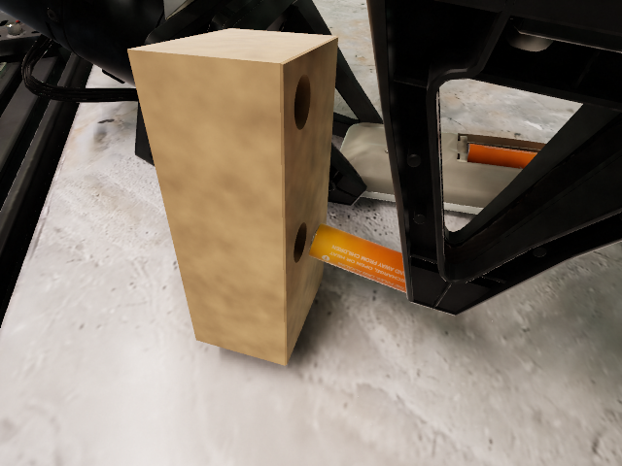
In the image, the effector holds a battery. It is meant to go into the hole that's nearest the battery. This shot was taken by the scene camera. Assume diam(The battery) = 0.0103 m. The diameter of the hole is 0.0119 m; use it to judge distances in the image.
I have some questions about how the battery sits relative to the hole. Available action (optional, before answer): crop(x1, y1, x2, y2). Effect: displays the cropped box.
crop(260, 160, 450, 350)
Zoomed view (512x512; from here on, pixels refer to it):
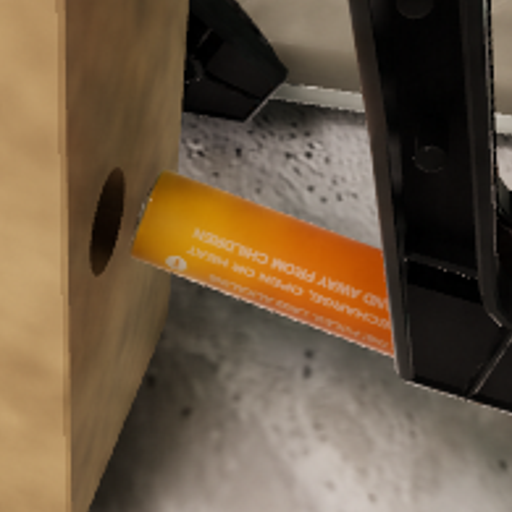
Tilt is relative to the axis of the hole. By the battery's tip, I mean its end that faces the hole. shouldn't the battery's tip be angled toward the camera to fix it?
no
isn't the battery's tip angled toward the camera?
yes
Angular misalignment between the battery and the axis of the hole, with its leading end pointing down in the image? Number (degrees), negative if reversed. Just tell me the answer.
-9
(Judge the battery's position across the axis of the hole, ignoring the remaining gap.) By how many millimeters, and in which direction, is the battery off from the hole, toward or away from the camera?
2.1 mm away from the camera
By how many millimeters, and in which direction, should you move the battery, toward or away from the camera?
2.1 mm toward the camera
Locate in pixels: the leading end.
(142,210)
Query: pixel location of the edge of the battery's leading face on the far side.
(144,210)
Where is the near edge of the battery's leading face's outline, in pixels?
(138,210)
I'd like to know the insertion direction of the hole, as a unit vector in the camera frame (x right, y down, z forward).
[-0.96, -0.19, 0.22]
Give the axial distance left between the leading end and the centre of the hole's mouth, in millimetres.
2.9 mm
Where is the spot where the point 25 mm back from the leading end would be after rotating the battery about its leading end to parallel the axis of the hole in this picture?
(376,257)
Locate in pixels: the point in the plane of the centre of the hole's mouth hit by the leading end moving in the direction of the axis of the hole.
(116,205)
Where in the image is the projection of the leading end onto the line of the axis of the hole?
(134,226)
